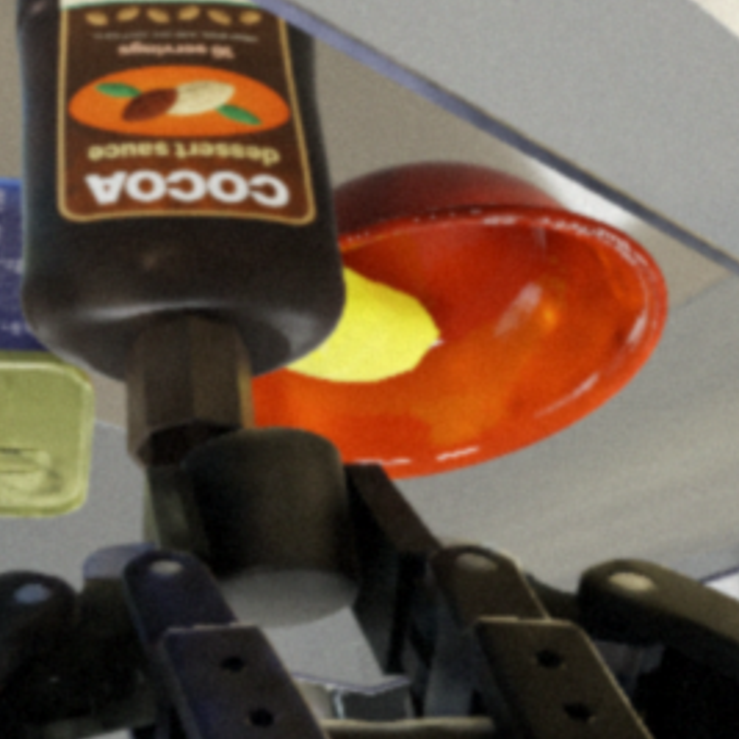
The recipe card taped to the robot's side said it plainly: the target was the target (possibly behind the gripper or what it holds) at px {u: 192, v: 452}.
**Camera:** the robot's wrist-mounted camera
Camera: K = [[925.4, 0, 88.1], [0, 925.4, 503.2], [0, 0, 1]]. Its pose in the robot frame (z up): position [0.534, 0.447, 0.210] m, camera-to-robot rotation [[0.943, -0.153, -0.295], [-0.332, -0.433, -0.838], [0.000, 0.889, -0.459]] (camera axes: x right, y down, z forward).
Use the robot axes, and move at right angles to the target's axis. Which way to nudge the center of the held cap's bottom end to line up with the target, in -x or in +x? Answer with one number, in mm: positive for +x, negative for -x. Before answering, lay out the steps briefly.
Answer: Move right ≈ -11.9 mm, along [0.99, -0.17, 0.00]
Move away from the camera ≈ 5.2 mm, along [-0.17, -0.99, 0.00]
x: -11.9 × 0.99 + 5.2 × -0.17 = -12.7 mm
Final answer: -12.7
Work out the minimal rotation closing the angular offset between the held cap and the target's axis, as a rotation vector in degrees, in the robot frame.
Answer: [0, -1, 0]
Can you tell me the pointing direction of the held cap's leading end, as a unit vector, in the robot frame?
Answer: [-0.01, 0.00, -1.00]
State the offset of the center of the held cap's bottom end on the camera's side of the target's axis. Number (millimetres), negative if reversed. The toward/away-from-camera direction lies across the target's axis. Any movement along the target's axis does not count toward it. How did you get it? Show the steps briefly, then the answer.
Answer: Leading end at [257, 469], target at [192, 452]
Gap along the axis ≈ 7.8 mm
Pushed straight on, it lands at [253, 433]
Its miss has a component of 13.9 px toward the camera
Scale that way ≈ 2.67 px/mm
Offset = 13.9 / 2.67 = 5.2 mm
Final answer: 5.2
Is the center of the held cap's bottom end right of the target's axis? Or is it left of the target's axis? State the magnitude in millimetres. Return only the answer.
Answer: Right, 11.9 mm
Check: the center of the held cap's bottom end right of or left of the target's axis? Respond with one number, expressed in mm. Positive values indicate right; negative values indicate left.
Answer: 11.9
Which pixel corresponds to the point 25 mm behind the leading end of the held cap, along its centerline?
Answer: [271, 595]
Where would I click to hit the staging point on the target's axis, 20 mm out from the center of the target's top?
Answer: [198, 545]
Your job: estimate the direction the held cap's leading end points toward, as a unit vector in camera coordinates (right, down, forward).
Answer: [-0.01, -0.89, 0.46]
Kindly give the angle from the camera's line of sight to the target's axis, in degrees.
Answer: 60°
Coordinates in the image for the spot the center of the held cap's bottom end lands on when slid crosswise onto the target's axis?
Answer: [194, 487]
